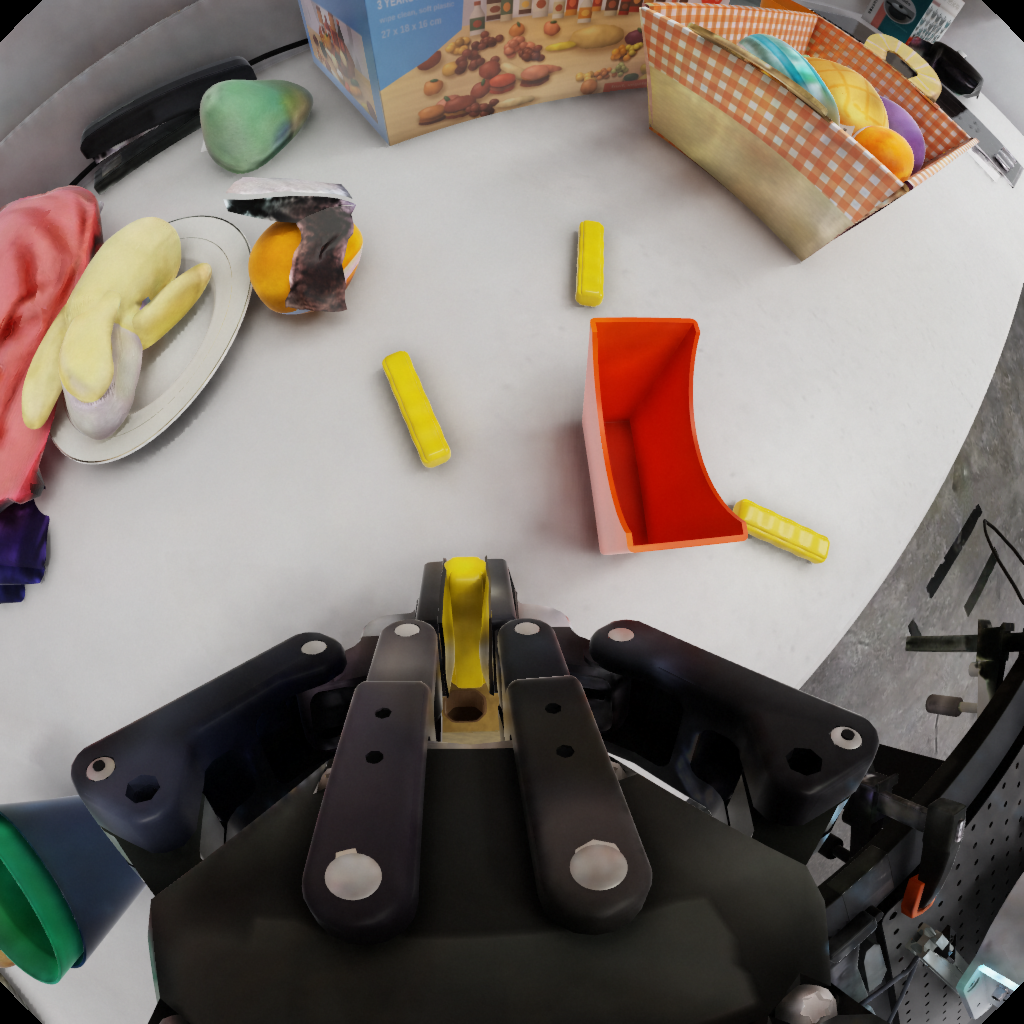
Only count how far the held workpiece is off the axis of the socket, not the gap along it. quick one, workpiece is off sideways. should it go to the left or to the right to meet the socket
to the left
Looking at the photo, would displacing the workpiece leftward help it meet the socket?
Yes
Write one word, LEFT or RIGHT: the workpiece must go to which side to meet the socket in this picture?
LEFT
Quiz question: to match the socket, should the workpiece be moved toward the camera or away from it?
Toward it
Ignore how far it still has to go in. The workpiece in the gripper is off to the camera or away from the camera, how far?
Away from the camera, 9 mm.
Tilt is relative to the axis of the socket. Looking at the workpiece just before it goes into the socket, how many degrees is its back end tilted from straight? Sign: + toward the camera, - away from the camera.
-9°
